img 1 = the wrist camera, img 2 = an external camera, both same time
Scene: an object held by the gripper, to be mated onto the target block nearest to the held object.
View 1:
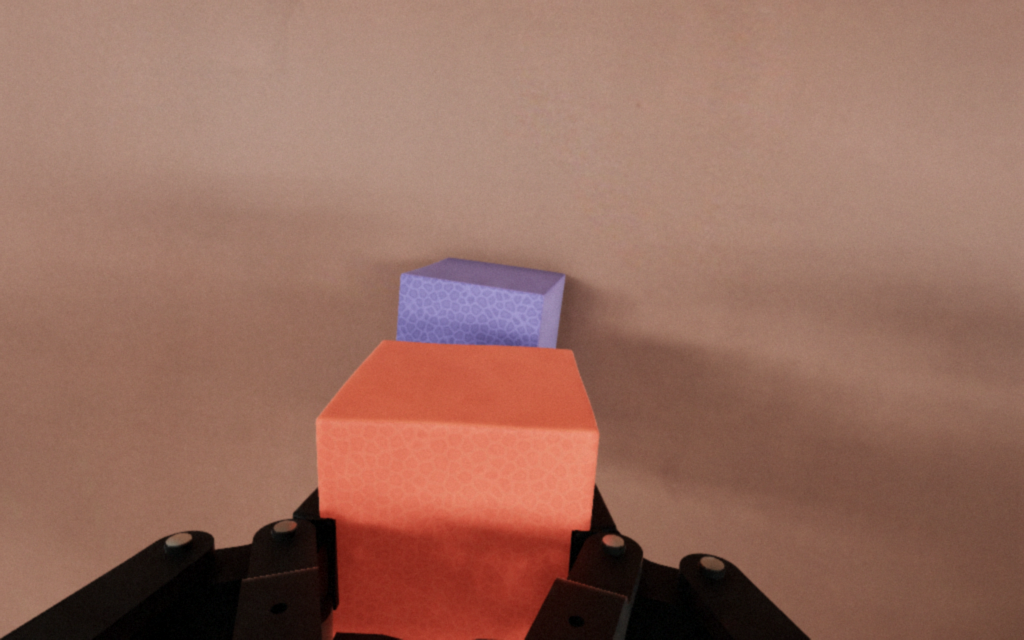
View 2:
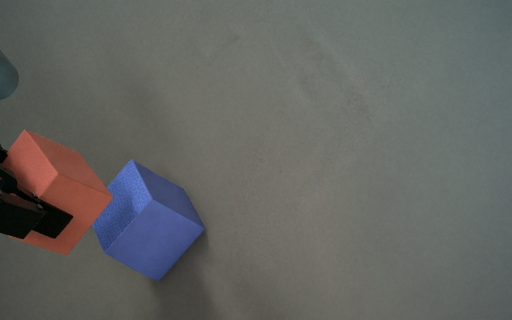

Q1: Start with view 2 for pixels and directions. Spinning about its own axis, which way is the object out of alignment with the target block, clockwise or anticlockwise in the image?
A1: It's out anticlockwise.
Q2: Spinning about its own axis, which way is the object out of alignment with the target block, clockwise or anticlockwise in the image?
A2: It's out anticlockwise.
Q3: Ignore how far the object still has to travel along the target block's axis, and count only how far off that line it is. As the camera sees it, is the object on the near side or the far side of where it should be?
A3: the near side
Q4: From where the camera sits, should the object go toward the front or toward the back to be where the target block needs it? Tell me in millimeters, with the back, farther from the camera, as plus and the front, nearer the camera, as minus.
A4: +13.6 mm
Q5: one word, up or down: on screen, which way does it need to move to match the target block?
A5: up
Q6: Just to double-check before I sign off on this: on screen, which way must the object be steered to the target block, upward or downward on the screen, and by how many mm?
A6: Upward, 16.6 mm
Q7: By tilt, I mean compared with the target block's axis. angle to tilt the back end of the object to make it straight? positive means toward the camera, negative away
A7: -11°
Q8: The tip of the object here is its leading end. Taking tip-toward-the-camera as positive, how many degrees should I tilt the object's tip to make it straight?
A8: 11 degrees
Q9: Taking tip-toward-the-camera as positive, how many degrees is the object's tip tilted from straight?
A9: -11 degrees
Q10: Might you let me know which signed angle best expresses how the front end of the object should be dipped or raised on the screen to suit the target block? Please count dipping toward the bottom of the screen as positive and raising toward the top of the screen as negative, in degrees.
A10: +5°
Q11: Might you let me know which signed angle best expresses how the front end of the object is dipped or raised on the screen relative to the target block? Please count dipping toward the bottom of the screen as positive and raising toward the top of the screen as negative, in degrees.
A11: -5°
